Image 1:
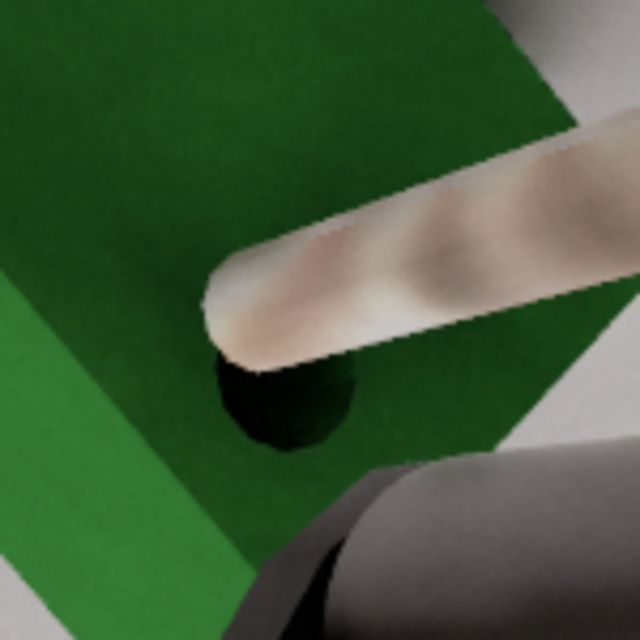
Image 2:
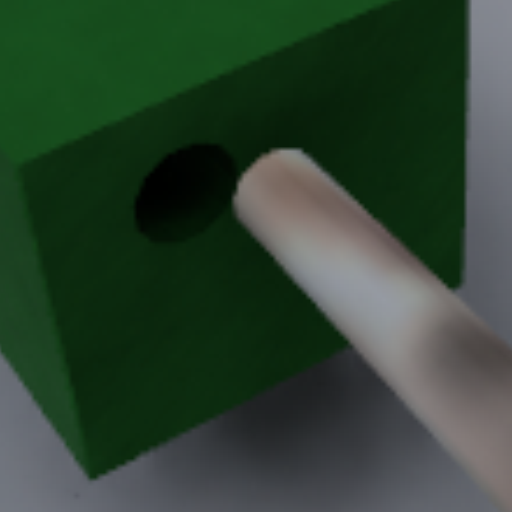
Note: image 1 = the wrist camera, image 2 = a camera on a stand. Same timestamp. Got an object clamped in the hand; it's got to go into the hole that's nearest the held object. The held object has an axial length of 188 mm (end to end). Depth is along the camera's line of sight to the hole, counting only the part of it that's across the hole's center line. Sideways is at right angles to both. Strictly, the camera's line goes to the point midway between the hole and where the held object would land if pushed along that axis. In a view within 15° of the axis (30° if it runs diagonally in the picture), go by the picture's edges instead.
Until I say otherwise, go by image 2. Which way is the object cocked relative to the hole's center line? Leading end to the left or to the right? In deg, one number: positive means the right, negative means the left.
1

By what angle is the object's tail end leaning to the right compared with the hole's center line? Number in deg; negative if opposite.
-1

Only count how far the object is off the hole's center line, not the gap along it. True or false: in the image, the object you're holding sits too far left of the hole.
False

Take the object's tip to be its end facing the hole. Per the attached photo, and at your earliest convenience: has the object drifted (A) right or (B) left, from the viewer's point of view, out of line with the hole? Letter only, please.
A
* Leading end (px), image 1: [258, 310]
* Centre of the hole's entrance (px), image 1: [286, 373]
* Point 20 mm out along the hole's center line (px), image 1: [435, 331]
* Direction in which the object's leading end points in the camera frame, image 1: [-0.67, 0.22, 0.71]
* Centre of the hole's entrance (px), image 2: [186, 194]
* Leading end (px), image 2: [273, 187]
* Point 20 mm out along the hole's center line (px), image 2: [306, 320]
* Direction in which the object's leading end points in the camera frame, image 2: [-0.48, -0.56, 0.67]
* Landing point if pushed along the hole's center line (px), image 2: [240, 155]
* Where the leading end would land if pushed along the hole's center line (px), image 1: [218, 322]
